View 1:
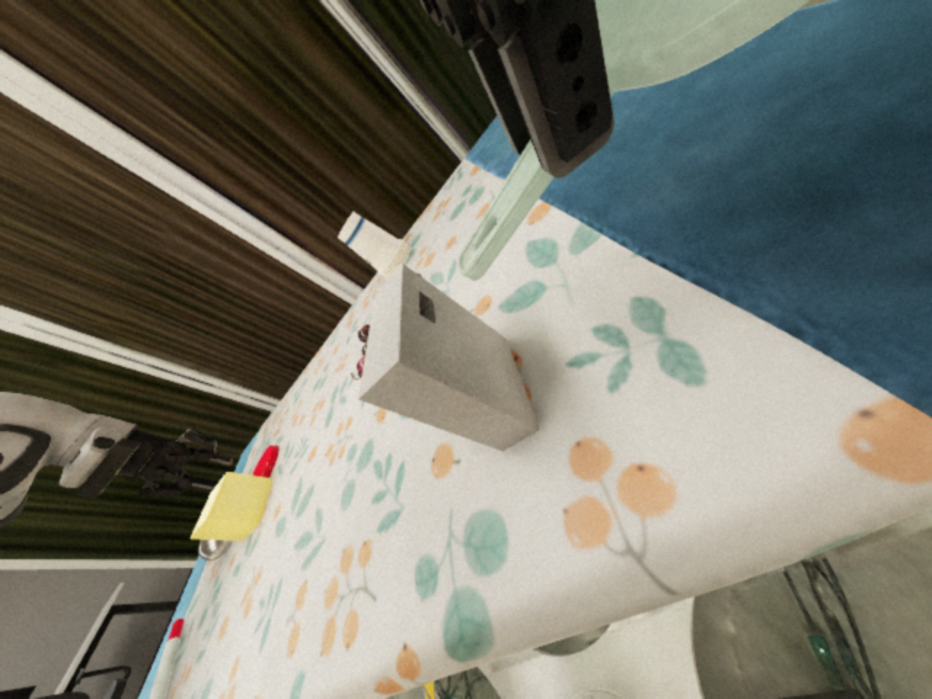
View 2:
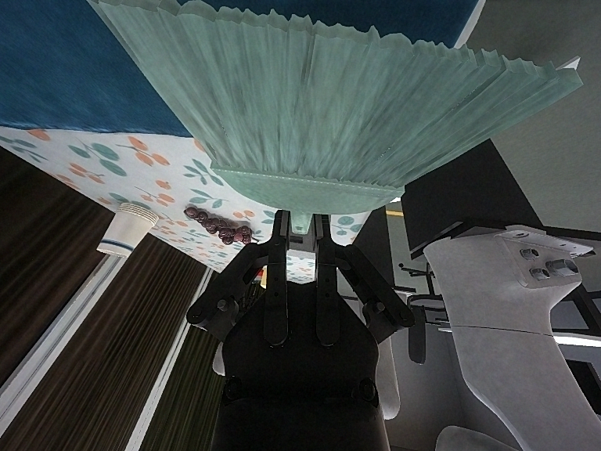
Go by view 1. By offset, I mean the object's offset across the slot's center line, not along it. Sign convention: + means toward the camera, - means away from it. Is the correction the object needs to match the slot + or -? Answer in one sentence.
The correction is -.

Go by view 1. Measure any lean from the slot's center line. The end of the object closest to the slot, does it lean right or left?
It leans right.

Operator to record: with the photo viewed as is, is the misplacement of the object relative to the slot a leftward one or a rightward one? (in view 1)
Rightward

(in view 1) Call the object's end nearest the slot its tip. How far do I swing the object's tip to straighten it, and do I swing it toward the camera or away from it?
5°, toward the camera

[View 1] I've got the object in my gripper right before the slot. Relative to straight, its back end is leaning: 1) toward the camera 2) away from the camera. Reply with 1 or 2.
1

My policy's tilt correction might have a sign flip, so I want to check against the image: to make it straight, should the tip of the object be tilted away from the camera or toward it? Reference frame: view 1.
The tip should be tilted toward the camera.
